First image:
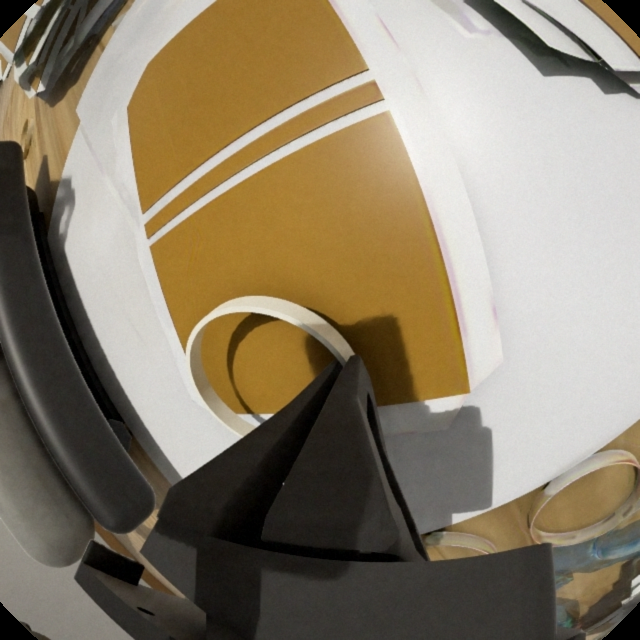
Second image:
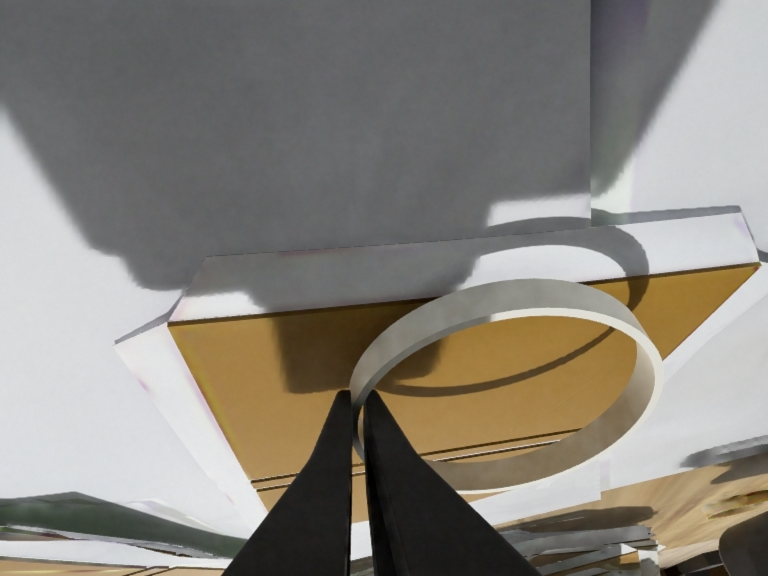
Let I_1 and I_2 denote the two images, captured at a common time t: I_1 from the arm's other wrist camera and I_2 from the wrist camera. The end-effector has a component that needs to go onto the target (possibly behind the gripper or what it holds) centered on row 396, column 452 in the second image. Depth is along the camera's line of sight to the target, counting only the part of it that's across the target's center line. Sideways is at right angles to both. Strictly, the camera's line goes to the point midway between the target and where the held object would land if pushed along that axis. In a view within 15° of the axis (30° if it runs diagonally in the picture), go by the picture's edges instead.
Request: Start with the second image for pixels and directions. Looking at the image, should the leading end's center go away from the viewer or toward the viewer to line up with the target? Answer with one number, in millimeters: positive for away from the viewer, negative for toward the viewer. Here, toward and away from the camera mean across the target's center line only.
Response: 30
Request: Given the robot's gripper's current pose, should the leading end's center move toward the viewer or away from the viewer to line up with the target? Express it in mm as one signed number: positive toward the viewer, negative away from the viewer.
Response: -30
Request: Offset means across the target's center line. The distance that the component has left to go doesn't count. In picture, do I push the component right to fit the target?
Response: No
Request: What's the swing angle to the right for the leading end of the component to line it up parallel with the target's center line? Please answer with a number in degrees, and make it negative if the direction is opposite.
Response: -1.4
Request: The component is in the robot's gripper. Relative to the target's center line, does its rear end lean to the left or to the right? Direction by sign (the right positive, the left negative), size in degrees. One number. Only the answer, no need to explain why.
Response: -1.4
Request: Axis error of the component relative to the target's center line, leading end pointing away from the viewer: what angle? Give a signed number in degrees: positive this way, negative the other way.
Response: 12.8
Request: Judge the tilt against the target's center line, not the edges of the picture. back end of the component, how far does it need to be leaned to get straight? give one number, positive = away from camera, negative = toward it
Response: +12.8°
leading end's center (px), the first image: (273, 380)
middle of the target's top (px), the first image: (269, 303)
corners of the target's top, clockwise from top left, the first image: (146, 246), (389, 108), (472, 394), (210, 415)
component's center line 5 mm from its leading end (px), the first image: (269, 387)
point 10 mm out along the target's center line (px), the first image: (257, 308)
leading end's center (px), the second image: (495, 390)
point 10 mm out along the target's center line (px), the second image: (460, 424)
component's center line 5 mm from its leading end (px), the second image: (499, 405)
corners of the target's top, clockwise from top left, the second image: (163, 330), (766, 267), (593, 429), (248, 480)
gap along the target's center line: 14 mm
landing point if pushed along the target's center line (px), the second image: (481, 348)
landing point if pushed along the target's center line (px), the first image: (287, 367)
